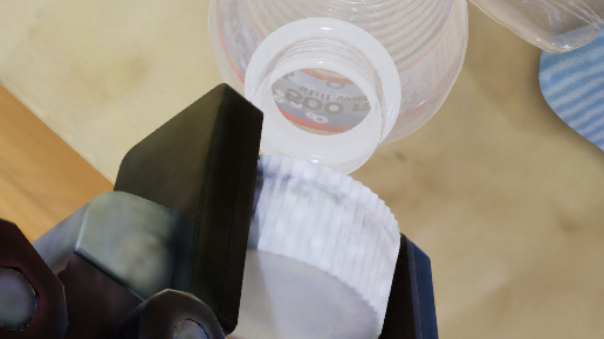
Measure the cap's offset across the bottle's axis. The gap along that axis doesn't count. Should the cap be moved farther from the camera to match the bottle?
Yes
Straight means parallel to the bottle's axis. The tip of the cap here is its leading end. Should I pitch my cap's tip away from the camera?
Yes.
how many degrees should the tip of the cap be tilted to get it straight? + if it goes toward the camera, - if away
-26°
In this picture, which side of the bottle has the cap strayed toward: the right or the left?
It has strayed toward the right.
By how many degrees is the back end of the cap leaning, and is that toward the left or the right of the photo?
2°, toward the left.
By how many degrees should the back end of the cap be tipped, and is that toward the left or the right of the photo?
2°, toward the right.
